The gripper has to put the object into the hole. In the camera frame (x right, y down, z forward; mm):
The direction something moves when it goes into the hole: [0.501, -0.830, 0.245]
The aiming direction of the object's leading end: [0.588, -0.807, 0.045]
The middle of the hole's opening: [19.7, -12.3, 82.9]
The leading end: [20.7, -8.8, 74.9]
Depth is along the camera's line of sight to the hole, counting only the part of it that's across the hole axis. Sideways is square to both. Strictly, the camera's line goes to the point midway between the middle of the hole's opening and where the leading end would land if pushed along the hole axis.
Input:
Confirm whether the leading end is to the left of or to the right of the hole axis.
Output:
Right

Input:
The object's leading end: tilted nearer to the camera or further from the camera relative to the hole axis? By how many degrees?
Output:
Nearer, 11°

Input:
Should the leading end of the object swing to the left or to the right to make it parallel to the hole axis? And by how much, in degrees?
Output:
Left, 7°

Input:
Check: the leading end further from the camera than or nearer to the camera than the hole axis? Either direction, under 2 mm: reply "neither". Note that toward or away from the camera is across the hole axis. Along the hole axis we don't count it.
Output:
Nearer
